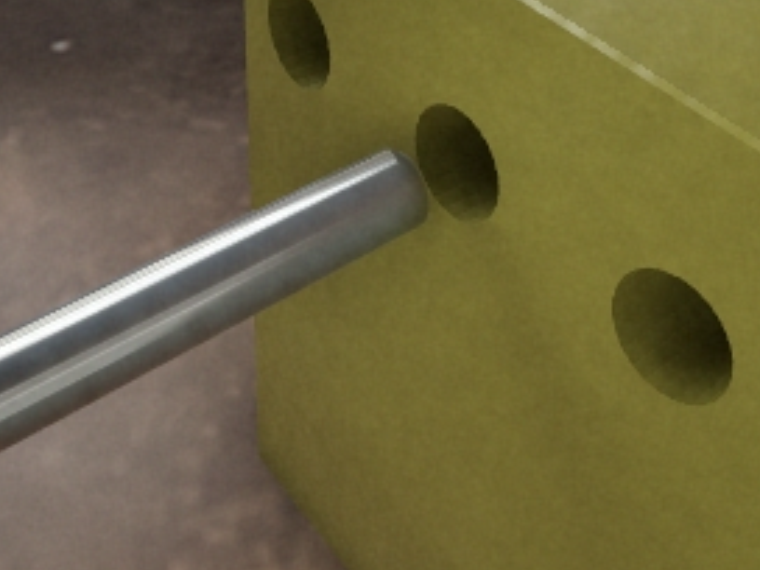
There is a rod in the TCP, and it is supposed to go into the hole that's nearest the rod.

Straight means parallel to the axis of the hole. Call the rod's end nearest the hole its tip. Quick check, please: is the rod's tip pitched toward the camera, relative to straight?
Yes

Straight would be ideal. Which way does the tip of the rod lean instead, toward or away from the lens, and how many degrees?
Toward the lens, 12.9°

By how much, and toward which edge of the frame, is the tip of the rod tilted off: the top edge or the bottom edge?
3.7° toward the top edge

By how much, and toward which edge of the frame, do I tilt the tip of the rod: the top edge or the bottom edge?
3.7° toward the bottom edge
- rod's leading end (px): [414, 181]
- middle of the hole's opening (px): [455, 164]
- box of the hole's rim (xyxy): [414, 103, 499, 224]
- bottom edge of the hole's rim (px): [480, 223]
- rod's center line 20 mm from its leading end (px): [192, 294]
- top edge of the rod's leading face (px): [394, 142]
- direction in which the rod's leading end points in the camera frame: [0.79, -0.43, 0.45]
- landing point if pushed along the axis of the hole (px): [456, 163]
